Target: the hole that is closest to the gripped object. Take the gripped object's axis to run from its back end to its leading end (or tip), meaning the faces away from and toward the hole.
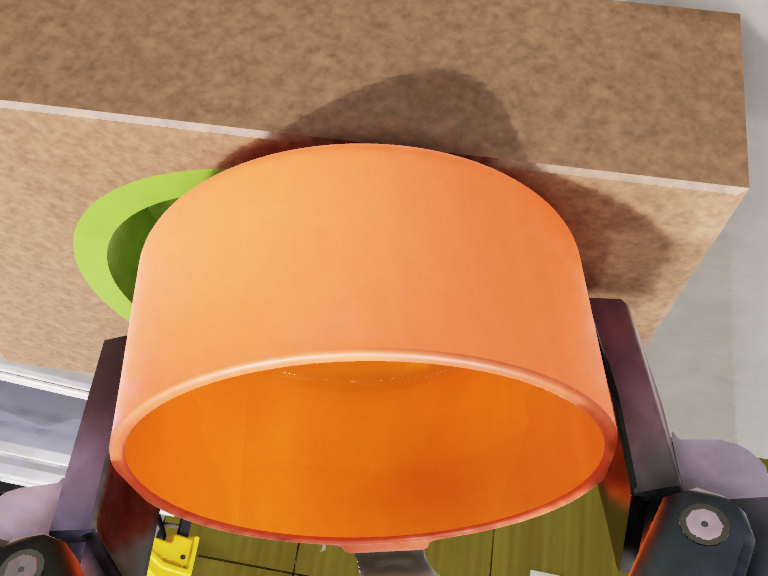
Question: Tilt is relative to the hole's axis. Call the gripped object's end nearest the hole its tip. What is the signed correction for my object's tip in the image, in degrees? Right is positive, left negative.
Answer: 8°
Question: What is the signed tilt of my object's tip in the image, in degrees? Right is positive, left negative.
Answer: -8°
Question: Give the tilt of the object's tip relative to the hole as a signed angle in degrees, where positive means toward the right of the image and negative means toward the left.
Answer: -8°
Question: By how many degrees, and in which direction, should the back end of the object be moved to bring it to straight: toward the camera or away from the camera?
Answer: 6°, away from the camera
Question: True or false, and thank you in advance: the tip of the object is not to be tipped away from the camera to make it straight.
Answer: True
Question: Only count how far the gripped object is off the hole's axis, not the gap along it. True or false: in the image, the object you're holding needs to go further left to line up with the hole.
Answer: True
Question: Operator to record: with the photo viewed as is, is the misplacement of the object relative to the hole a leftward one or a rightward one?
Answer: Rightward
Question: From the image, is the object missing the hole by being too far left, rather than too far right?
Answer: No
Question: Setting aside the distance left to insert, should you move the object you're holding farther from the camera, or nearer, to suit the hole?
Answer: Farther
